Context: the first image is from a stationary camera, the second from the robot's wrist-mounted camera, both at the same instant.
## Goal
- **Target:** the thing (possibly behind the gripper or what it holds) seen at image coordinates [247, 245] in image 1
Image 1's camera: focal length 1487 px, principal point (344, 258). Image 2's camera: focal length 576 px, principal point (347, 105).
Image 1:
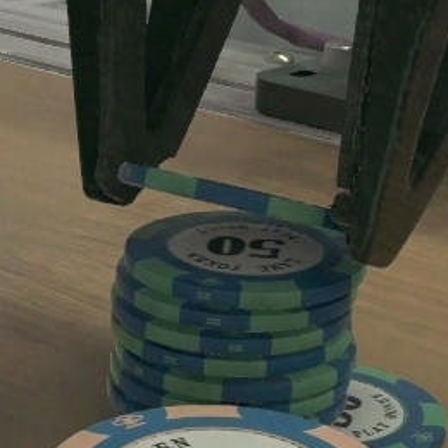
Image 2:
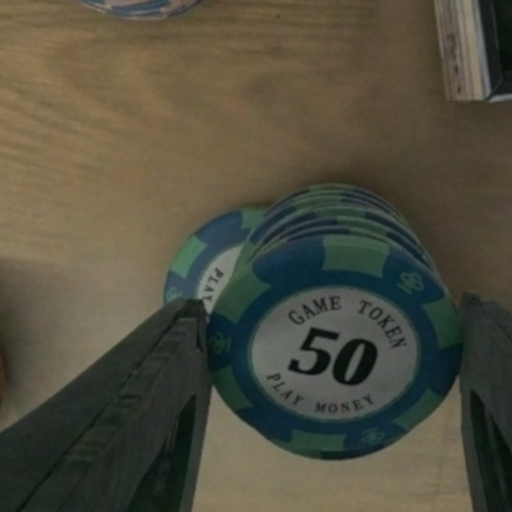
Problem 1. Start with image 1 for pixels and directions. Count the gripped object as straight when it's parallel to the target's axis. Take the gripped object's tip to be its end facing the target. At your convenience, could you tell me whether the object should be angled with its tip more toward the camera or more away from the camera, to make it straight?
Away
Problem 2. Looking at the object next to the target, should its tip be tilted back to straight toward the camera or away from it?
Its tip should be tilted back away from the camera.
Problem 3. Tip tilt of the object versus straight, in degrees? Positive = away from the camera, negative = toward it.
-18°
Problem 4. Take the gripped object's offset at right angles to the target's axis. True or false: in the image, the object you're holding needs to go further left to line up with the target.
False
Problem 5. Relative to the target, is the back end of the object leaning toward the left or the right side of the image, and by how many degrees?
Toward the right side, 9 degrees
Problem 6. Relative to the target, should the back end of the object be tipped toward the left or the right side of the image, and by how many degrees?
Toward the left side, 9 degrees
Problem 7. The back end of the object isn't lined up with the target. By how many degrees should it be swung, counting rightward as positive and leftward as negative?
-9°
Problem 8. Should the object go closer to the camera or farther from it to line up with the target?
Farther
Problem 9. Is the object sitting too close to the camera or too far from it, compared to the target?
Too close
